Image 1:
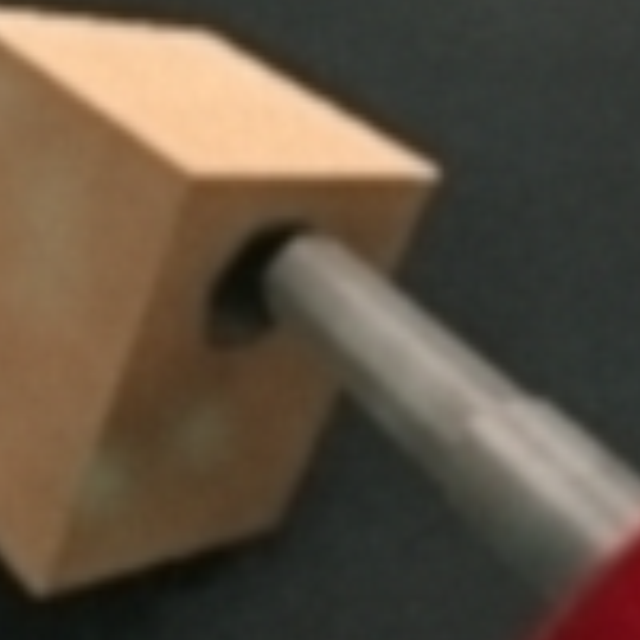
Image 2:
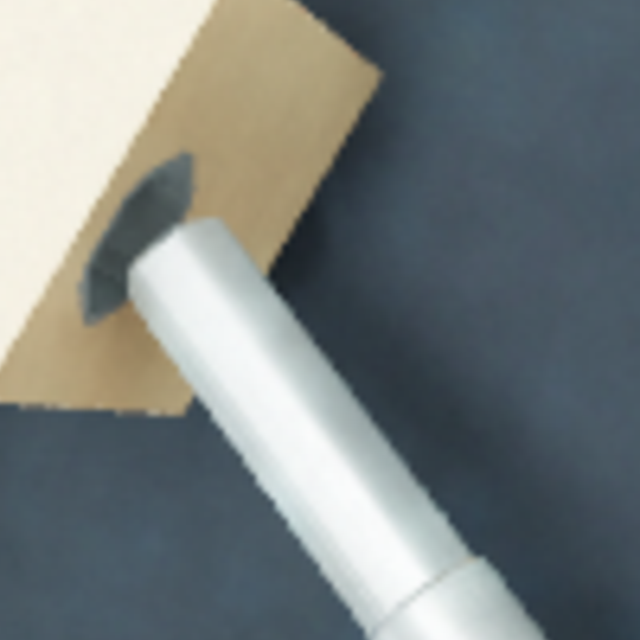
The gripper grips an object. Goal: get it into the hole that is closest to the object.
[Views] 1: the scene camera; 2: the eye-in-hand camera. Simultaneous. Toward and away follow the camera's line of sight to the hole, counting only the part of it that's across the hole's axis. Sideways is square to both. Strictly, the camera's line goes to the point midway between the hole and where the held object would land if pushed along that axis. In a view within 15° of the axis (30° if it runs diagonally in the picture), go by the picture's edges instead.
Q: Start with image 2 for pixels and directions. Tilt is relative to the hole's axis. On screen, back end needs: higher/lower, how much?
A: Higher, 20°

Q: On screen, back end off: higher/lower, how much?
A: Lower, 20°

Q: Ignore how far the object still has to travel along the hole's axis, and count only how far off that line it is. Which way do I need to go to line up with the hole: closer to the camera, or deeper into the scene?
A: Deeper into the scene.

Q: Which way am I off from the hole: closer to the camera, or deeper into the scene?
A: Closer to the camera.

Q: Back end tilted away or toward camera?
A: toward

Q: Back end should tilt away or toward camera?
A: away

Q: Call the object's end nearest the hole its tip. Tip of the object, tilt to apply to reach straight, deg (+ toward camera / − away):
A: 3°
